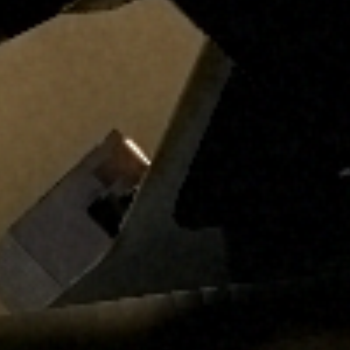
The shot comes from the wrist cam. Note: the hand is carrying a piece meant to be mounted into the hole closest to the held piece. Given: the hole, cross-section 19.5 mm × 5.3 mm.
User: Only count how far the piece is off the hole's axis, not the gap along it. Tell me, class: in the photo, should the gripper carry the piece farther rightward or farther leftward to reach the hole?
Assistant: It should carry it farther rightward.

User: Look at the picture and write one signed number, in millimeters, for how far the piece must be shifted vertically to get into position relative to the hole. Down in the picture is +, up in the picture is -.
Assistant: +5.5 mm

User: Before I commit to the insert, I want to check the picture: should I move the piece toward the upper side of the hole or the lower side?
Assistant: Move it toward the lower side in the picture.

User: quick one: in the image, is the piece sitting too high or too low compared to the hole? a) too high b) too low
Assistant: a
